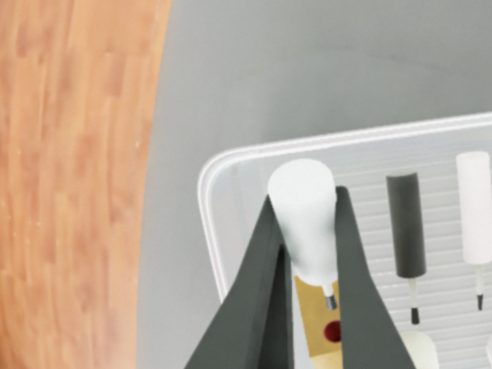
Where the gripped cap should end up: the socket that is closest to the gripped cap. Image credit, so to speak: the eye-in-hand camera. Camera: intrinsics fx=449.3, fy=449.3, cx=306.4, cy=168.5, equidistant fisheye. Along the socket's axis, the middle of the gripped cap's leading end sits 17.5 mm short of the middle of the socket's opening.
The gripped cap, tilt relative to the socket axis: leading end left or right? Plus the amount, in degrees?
left, 1 degree

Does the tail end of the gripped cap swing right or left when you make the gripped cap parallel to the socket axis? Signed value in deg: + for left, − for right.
1

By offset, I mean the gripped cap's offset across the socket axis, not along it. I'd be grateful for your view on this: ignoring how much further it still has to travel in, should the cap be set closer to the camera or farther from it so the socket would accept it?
closer

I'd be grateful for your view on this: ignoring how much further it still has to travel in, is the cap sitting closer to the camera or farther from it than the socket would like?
farther

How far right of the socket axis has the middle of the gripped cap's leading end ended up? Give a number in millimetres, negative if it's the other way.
2

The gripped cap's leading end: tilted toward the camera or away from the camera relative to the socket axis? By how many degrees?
away, 2 degrees

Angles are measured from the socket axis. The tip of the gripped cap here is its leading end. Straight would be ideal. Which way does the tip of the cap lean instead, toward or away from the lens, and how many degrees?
Away from the lens, 2°

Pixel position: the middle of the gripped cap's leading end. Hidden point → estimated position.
(332, 305)

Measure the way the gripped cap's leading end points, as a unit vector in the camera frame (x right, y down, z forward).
[0.17, 0.71, 0.68]

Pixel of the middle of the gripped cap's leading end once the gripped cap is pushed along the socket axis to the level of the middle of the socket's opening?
(338, 325)

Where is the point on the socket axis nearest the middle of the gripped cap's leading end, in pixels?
(329, 312)
